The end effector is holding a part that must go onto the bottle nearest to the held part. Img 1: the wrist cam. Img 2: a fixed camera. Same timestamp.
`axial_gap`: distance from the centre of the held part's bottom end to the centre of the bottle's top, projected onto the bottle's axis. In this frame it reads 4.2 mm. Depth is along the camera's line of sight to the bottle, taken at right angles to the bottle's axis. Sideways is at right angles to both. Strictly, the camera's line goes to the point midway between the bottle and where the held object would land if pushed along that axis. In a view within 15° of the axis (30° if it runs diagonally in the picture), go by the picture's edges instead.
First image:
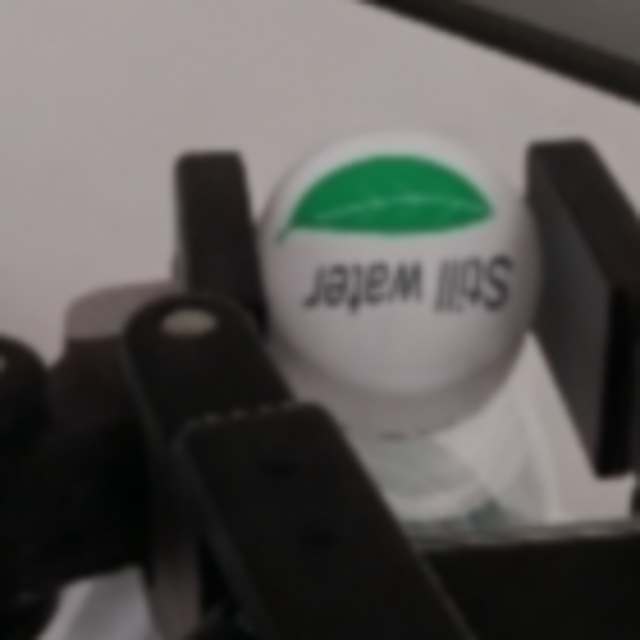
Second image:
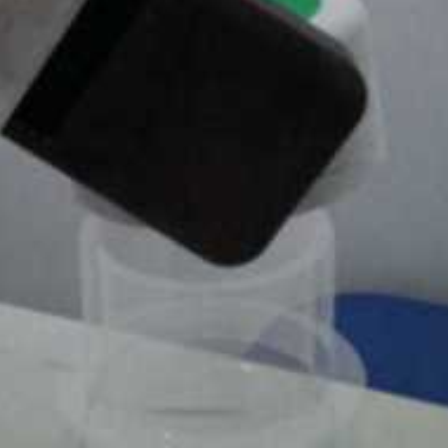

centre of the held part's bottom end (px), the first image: (384, 307)
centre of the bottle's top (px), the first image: (433, 338)
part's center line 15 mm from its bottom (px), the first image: (399, 257)
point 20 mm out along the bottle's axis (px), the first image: (463, 257)
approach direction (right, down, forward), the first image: [0.01, 0.56, 0.83]
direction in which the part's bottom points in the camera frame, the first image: [0.06, 0.48, 0.88]
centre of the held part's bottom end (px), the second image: (225, 164)
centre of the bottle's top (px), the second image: (206, 228)
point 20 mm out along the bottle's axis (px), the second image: (203, 40)
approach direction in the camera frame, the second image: [0.03, 0.94, 0.33]
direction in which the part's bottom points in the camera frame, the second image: [0.12, 0.95, 0.29]
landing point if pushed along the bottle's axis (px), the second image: (225, 200)
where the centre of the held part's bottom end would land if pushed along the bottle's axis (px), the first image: (380, 323)

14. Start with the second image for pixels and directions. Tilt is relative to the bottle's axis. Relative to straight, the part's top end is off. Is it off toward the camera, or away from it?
away

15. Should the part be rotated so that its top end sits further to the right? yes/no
yes

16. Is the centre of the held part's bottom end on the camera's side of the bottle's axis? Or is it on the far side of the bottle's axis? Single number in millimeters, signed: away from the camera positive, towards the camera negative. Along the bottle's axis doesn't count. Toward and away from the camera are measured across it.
6.2

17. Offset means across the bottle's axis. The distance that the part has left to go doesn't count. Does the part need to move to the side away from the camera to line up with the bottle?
No

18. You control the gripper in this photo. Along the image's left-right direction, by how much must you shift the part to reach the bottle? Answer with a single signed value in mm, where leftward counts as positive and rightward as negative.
+2.0 mm

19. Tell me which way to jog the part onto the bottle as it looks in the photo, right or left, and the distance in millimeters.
Left, 2.0 millimeters

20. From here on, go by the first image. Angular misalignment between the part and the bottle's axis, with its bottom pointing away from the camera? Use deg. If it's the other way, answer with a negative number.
6
